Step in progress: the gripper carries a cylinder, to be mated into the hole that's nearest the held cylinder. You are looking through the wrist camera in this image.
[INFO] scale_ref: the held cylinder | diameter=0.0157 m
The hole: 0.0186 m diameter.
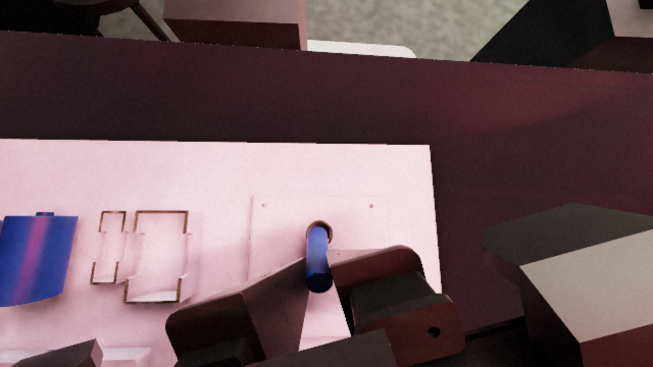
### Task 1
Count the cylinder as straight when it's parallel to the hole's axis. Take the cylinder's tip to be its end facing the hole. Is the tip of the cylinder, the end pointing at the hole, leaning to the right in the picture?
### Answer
No

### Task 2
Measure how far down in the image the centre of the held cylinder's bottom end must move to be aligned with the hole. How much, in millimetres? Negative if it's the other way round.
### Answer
-0.4

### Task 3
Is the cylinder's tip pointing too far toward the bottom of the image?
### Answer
No

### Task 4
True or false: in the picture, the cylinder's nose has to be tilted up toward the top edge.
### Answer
False

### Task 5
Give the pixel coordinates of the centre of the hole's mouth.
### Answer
[319, 233]

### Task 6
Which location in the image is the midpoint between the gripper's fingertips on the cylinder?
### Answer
[320, 258]

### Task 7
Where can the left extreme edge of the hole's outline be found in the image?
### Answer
[307, 233]

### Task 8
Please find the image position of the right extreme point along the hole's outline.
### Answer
[330, 233]

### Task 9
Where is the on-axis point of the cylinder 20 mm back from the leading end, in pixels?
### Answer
[318, 250]

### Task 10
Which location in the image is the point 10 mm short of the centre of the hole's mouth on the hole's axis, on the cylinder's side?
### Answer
[319, 234]

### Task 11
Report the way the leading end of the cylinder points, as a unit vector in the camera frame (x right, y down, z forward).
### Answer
[-0.07, -0.32, 0.94]

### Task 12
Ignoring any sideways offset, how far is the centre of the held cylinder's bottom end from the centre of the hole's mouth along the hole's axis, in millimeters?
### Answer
Unclear from nearly end-on: about 0 to 17 mm. A side view would help.

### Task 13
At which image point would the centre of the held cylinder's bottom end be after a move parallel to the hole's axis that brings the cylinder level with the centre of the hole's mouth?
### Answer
[317, 234]
